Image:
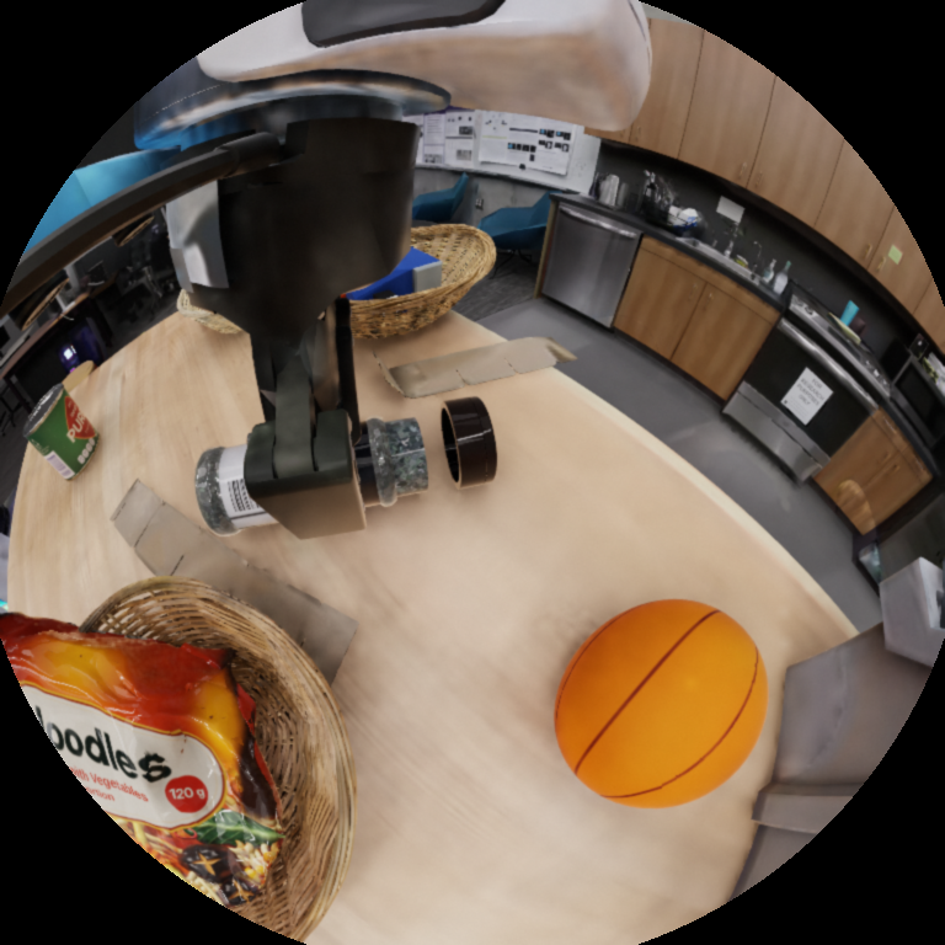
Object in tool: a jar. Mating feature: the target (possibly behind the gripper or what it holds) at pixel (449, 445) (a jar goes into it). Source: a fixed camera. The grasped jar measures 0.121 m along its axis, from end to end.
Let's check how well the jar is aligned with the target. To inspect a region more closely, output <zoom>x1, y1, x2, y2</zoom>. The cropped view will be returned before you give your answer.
<zoom>130, 250, 480, 600</zoom>
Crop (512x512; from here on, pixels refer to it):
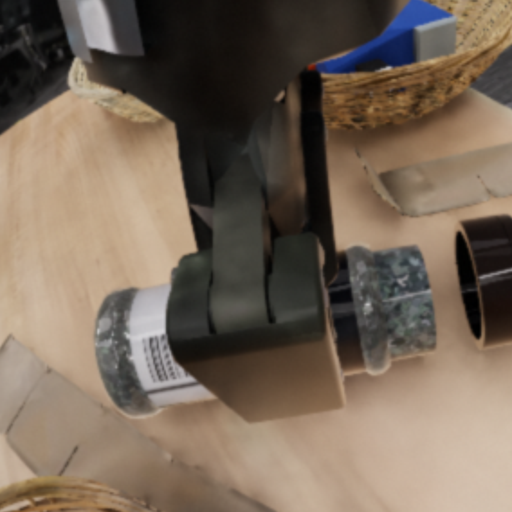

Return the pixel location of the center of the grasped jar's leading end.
(423, 298)

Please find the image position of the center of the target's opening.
(467, 285)

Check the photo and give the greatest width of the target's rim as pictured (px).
111 px

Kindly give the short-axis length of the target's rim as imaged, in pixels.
17 px

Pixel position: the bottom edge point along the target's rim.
(477, 340)

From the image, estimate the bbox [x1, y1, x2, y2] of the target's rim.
[455, 231, 481, 340]

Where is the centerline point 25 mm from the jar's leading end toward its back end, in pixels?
(357, 310)

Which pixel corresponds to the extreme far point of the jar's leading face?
(415, 299)

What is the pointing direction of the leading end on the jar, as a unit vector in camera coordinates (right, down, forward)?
[0.94, -0.18, 0.29]

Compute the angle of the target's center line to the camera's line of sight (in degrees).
81°

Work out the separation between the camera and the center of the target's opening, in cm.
19.1 cm

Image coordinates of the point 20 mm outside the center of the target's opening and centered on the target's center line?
(415, 295)

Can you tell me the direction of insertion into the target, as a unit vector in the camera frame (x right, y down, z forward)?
[0.96, -0.19, 0.20]

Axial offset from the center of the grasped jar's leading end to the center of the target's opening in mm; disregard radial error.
17.5 mm

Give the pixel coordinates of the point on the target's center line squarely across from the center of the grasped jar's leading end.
(422, 294)

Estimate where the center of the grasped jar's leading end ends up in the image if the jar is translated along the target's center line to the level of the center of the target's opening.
(468, 290)

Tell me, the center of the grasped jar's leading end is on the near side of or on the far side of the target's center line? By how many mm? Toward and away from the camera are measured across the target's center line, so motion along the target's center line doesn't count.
Hard to tell from this view: probably between 15.0 mm to the near side and 4.0 mm to the far side. I'd look again from closer, or from another side.

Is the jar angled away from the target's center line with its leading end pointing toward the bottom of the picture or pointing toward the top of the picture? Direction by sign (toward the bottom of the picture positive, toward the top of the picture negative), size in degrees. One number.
1

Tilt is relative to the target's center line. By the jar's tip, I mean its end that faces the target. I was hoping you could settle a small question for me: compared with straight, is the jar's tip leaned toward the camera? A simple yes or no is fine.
No

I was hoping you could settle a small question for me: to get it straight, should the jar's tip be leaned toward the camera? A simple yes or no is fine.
Yes
